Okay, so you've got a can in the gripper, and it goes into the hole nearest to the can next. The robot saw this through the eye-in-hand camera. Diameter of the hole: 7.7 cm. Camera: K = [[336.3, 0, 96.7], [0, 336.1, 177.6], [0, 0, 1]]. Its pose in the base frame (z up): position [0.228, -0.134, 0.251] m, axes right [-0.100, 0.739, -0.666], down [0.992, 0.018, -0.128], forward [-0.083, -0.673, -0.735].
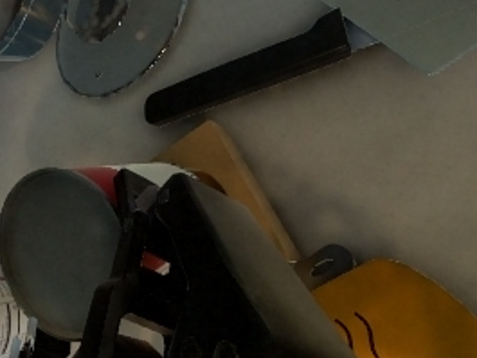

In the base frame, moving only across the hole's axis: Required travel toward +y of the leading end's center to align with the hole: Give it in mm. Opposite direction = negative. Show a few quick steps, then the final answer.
Move toward the bottom of the picture ≈ 2.2 mm, along [1.00, 0.02, 0.00]
Move away from the viewer ≈ -7.7 mm, along [0.02, -1.00, 0.00]
y: 2.2 × 0.02 + -7.7 × -1.0 = 7.7 mm
Answer: 7.7
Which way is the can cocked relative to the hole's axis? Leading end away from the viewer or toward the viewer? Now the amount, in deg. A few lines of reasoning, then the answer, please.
Leading end at x=160, y=215
50 mm back along its center line: x=124, y=228
If it were straight, that would be at x=116, y=211
The difference has a component of 8.4 px toward the viewer
At about 1.34 px/mm, that's 8.4 / 1.34 = 6.3 mm
Its back end leans asin(6.3 / 50) = 7° that way, so its leading end points away from the viewer
Answer: Away, 7°
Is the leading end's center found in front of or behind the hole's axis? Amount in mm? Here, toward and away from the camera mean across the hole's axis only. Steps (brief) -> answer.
Leading end at x=160, y=215, hole at x=179, y=219
Gap along the axis ≈ 14.0 mm
Pushed straight in, it lands at x=170, y=215
Its miss has a component of 9.4 px away from the viewer
Scale that way ≈ 1.23 px/mm
Offset = 9.4 / 1.23 = 7.6 mm
Answer: Behind, 7.6 mm
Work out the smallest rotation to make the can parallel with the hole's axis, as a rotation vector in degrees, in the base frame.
[8, -11, 0]
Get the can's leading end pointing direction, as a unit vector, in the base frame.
[-0.19, -0.13, -0.97]
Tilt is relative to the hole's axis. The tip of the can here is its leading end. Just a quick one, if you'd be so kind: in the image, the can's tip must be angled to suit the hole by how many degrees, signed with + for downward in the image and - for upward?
+11°
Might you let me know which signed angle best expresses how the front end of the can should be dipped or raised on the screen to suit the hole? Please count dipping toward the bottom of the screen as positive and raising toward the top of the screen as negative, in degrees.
+11°
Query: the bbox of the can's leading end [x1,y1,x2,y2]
[114, 161, 215, 268]
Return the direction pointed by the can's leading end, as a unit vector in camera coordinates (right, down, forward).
[0.57, -0.07, 0.82]
